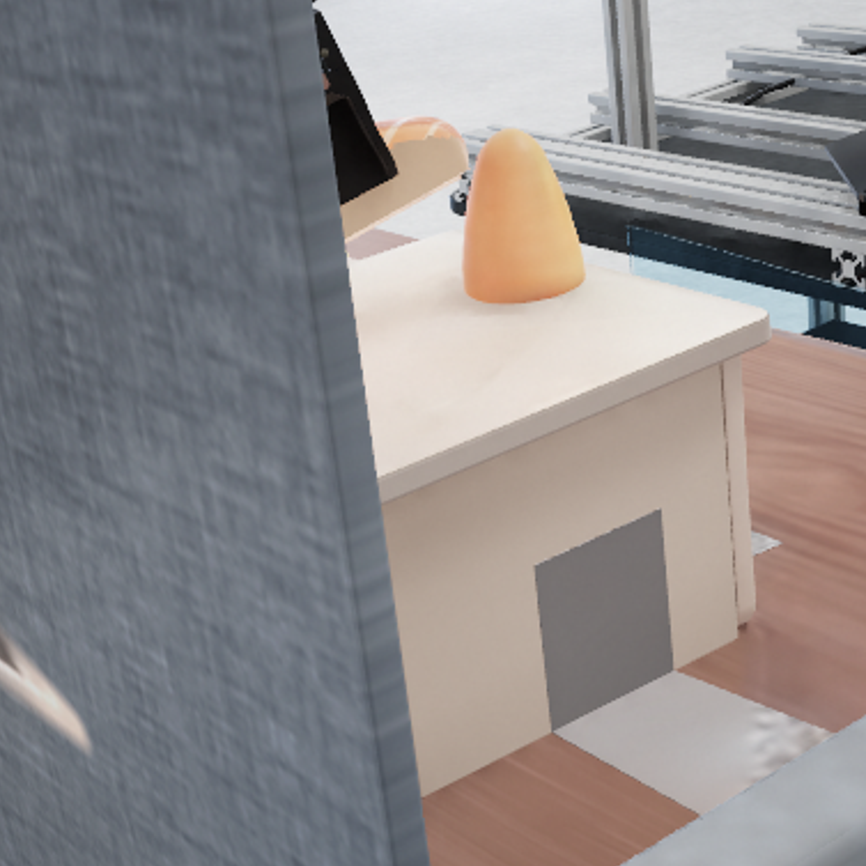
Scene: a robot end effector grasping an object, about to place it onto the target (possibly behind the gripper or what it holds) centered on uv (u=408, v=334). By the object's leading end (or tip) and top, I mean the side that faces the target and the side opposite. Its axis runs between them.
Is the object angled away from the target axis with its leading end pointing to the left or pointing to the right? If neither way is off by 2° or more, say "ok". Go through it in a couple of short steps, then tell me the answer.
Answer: Leading end at [389, 217]
10 mm back along its center line: [372, 185]
If it were straight, that would be at [385, 182]
The difference has a component of 13.2 px to the left
At about 3.56 px/mm, that's 13.2 / 3.56 = 3.7 mm
Its top leans asin(3.7 / 10) = 22° that way, so its leading end points to the right
So: right
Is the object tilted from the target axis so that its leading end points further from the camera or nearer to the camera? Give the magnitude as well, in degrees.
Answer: 14° nearer
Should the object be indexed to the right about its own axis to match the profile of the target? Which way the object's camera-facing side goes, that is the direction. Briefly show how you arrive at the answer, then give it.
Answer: Across its leading end, its midline runs from [309, 262] to [469, 172]
Matched to the target, that would run from [319, 258] to [457, 177]
So it's rolled about 24° to the left
So: yes
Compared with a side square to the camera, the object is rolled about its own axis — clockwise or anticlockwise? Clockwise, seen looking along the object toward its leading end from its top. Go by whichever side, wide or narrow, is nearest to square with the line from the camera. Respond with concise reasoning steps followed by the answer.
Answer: Across its leading end, its midline runs from [309, 262] to [469, 172]
Square to the camera, that would run from [309, 262] to [471, 171]
So it's rolled about 7° anticlockwise
So: anticlockwise
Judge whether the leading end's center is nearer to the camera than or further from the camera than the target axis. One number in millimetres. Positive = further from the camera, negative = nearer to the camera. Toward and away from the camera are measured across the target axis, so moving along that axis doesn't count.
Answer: 11.1
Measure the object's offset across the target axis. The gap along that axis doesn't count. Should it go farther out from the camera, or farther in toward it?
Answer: Farther in toward the camera, 11.1 mm.
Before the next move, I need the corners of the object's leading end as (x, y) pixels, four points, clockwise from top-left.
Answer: [305, 262], [462, 174], [478, 169], [313, 262]
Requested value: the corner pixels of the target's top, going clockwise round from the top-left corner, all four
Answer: [67, 354], [454, 225], [779, 311], [342, 488]
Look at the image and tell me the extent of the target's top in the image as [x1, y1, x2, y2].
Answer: [67, 225, 779, 488]
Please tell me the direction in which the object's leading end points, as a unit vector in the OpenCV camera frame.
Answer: [0.49, 0.87, 0.12]
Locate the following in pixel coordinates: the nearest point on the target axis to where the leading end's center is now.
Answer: [395, 227]
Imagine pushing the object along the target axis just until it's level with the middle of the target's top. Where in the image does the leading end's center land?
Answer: [403, 321]
